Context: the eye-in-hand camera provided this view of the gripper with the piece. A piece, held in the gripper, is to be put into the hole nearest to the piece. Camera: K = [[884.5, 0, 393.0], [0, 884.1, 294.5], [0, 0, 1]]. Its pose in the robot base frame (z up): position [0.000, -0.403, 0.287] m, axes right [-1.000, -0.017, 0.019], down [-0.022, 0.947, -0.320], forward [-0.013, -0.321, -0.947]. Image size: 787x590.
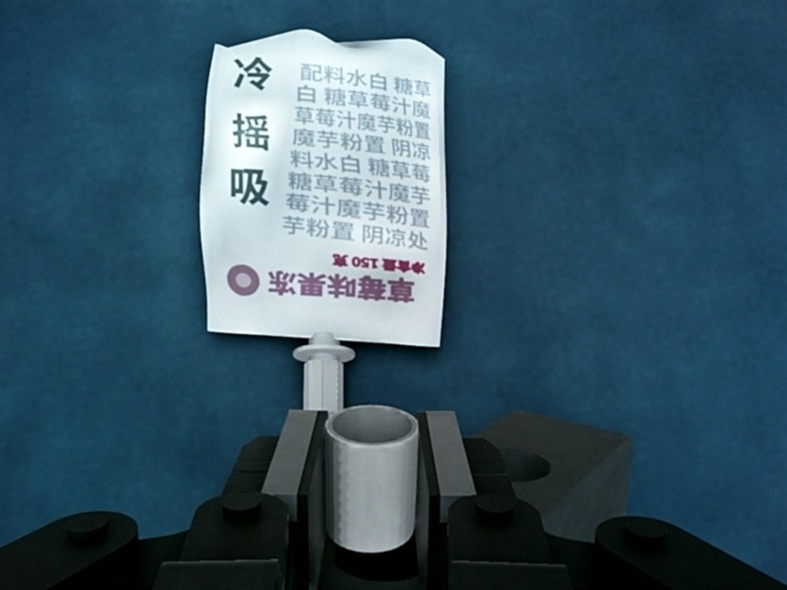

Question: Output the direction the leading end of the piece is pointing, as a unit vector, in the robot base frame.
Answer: [0.00, 0.80, -0.59]

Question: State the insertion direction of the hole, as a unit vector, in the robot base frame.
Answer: [0.00, 0.86, -0.52]

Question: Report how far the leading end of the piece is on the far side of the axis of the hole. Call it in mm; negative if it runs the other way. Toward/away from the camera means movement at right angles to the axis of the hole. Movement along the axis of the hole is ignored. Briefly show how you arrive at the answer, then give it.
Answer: Leading end at (370, 528), hole at (383, 554)
Gap along the axis ≈ 9.6 mm
Pushed straight in, it lands at (369, 577)
Its miss has a component of 23.3 px towards the camera
Scale that way ≈ 2.78 px/mm
Offset = 23.3 / 2.78 = 8.4 mm
So: -8.4

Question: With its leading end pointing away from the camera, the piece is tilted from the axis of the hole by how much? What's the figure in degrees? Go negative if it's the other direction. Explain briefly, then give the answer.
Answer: Leading end at (370, 528)
20 mm back along its center line: (372, 426)
If it were straight, that would be at (372, 422)
The difference has a component of 3.8 px towards the camera
At about 2.09 px/mm, that's 3.8 / 2.09 = 1.8 mm
Its rear end leans asin(1.8 / 20) = 5° that way, so its leading end points away from the camera
So: +5
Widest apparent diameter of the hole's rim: 104 px
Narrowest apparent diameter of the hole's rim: 52 px
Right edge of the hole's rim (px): (435, 554)
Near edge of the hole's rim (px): (383, 581)
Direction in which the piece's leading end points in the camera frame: [-0.03, 0.95, 0.30]
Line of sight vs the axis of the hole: 61°
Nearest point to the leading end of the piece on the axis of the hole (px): (384, 507)
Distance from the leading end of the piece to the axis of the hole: 8.8 mm
